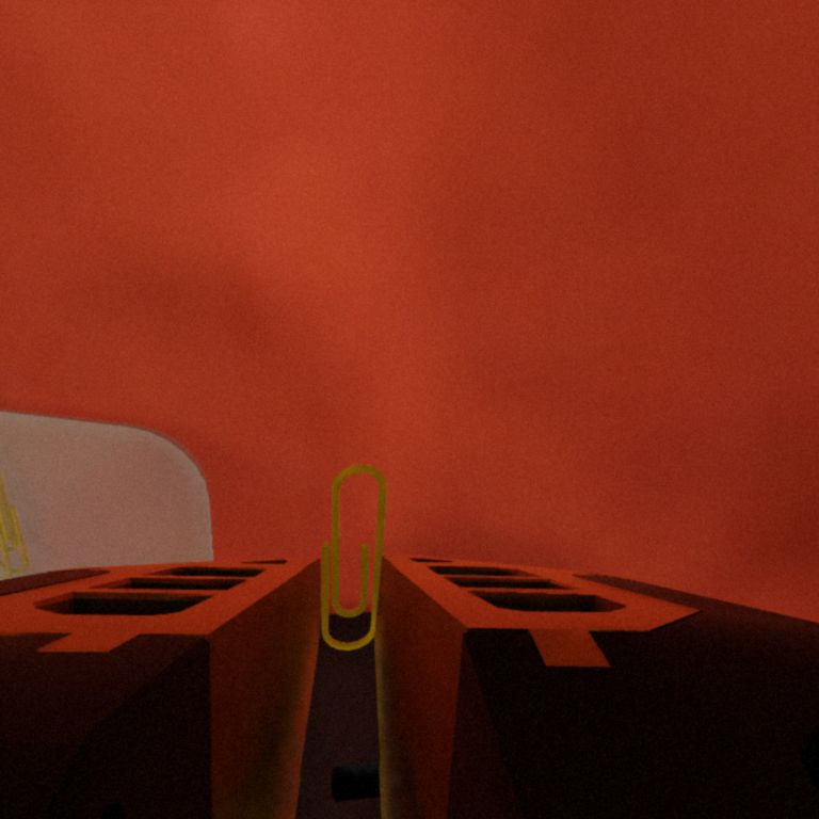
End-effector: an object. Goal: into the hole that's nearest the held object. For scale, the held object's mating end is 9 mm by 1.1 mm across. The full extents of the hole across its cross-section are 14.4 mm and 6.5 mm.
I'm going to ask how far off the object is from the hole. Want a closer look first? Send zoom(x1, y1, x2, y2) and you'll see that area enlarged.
zoom(140, 369, 590, 819)
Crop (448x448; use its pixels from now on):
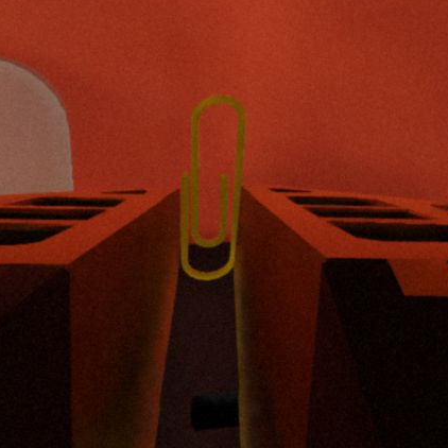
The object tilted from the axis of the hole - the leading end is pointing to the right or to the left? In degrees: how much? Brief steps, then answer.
Leading end at (208, 278)
30 mm back along its center line: (212, 125)
If it were straight, that would be at (214, 127)
The difference has a component of 3.0 px to the left
At about 7.16 px/mm, that's 3.0 / 7.16 = 0.4 mm
Its rear end leans asin(0.4 / 30) = 1° that way, so its leading end points to the right
Final answer: 1° right
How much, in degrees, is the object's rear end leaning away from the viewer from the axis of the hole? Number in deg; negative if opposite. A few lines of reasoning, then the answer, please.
If it were straight, the object would be seen about 41° from end-on
It's seen about 42° from end-on
Its rear end leans 42 - 41 = 1° away from the viewer, so its leading end points toward the viewer
Final answer: 1
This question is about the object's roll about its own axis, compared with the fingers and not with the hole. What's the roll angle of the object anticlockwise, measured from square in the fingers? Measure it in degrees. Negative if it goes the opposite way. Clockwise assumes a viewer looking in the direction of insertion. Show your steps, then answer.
Across its leading end, its midline runs from (188, 280) to (228, 277)
Square in the fingers, that would run from (188, 278) to (228, 278)
So it's rolled about 6° anticlockwise
Final answer: 6
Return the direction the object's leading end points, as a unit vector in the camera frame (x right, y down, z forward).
[-0.06, 0.90, 0.44]
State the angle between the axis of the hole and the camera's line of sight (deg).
31
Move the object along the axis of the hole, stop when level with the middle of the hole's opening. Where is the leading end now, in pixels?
(203, 406)
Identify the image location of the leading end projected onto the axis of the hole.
(237, 281)
